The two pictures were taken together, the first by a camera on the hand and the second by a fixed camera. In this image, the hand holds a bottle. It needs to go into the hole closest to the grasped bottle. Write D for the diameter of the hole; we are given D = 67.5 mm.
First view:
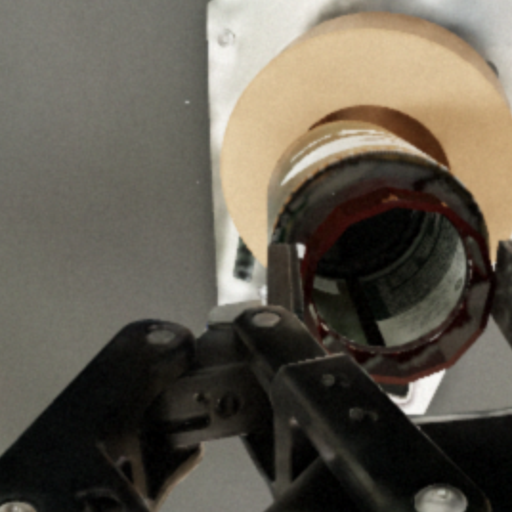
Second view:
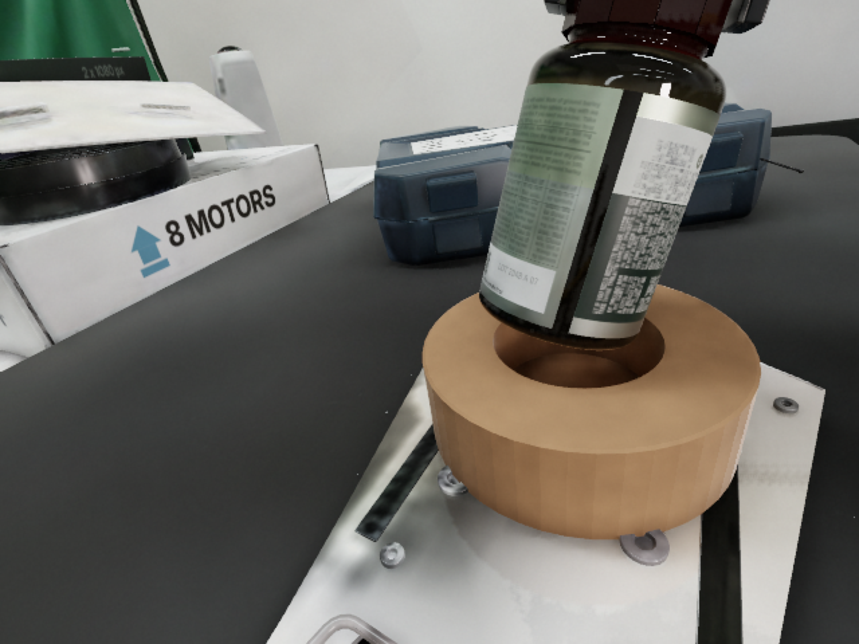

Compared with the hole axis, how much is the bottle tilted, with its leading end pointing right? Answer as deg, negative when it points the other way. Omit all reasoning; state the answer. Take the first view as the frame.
-11
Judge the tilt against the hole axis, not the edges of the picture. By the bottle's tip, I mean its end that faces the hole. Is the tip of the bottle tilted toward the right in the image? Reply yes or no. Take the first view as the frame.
no
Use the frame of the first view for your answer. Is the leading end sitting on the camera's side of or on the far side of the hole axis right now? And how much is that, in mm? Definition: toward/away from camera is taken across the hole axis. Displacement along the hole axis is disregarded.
far side, 4.5 mm
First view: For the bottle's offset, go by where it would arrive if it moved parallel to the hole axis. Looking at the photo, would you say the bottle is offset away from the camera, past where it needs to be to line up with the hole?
Yes
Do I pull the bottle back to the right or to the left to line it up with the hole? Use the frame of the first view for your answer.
right
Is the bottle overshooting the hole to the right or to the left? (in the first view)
left
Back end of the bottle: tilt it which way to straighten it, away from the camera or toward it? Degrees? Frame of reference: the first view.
Away from the camera, 16°
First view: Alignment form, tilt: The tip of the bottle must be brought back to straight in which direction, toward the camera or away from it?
The tip must be brought back 16° toward the camera.
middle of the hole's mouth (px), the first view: (369, 183)
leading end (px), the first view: (345, 198)
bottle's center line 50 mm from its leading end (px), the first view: (364, 230)
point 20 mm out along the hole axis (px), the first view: (364, 204)
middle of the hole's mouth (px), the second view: (574, 337)
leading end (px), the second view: (553, 319)
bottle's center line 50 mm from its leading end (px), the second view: (590, 194)
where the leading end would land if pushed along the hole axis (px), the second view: (553, 339)
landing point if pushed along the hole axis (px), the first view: (349, 188)
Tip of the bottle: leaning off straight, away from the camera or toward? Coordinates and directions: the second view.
Toward
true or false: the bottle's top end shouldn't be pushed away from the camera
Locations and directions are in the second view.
true
